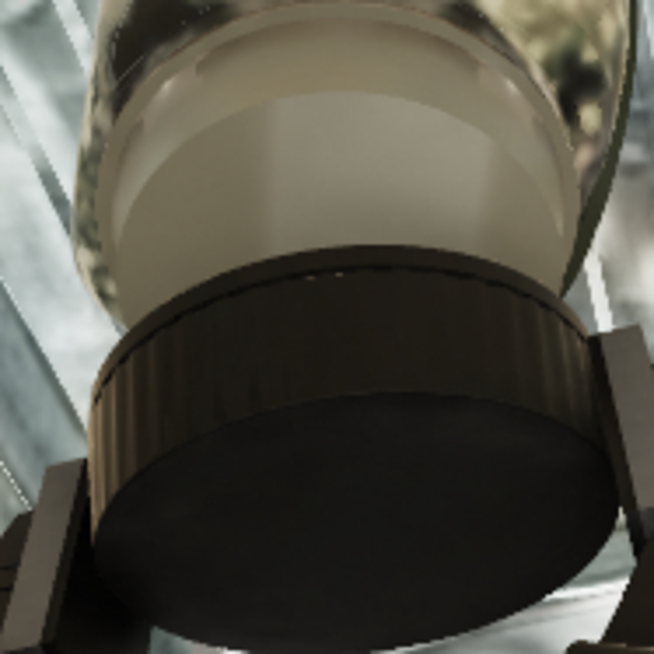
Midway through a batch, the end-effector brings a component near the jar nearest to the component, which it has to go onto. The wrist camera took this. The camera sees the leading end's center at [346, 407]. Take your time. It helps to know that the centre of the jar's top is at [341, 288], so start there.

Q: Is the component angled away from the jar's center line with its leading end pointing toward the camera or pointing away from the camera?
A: Toward
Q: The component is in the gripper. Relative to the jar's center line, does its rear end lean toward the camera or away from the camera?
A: Away
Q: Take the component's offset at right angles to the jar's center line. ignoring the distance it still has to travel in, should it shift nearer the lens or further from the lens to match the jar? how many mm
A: nearer the lens, 12.4 mm
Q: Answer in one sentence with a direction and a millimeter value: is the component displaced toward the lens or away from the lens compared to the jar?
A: It is displaced 12.4 mm away from the lens.
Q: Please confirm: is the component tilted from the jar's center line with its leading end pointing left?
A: Yes
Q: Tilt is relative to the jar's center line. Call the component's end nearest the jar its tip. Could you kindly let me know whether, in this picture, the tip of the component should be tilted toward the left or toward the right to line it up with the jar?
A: The tip should be tilted toward the right.
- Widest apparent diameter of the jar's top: 447 px
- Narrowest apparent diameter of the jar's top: 356 px
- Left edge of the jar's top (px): [114, 296]
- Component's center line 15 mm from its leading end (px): [359, 510]
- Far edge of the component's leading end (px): [348, 532]
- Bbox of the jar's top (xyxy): [118, 90, 563, 449]
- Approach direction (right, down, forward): [-0.06, -0.70, 0.71]
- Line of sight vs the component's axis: 56°
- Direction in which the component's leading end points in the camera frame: [-0.13, -0.85, 0.52]
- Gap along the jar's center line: 8.2 mm
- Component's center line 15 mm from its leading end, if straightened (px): [350, 492]
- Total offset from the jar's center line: 12.4 mm
